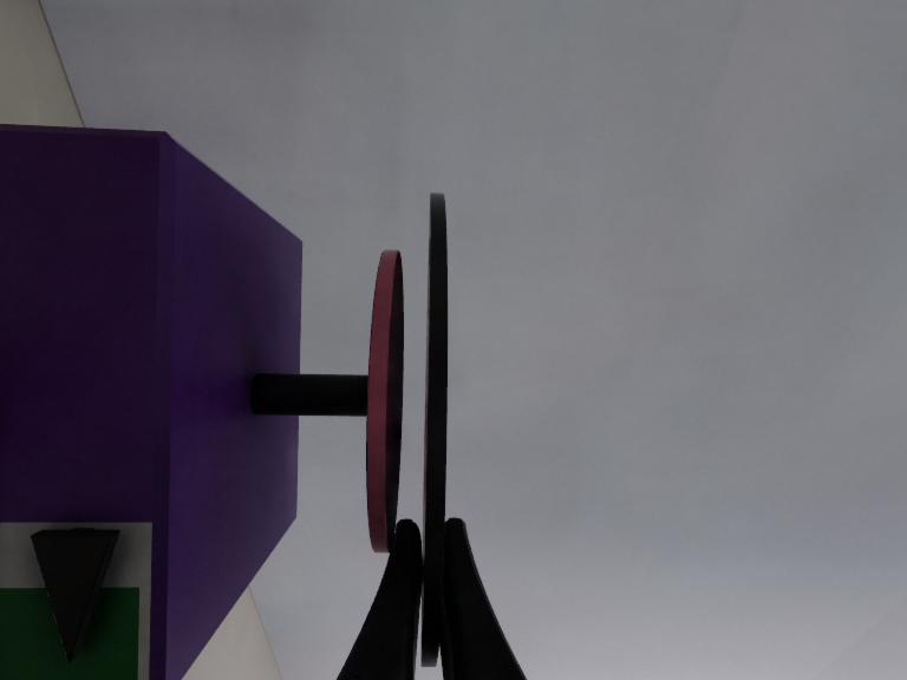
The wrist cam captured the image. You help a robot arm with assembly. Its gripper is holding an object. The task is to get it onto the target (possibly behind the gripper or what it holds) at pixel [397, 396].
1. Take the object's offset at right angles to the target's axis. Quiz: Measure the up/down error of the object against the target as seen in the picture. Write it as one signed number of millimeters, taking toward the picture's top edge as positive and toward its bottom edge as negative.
-5.2 mm
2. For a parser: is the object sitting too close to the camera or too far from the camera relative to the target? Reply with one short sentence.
It is too far from the camera.
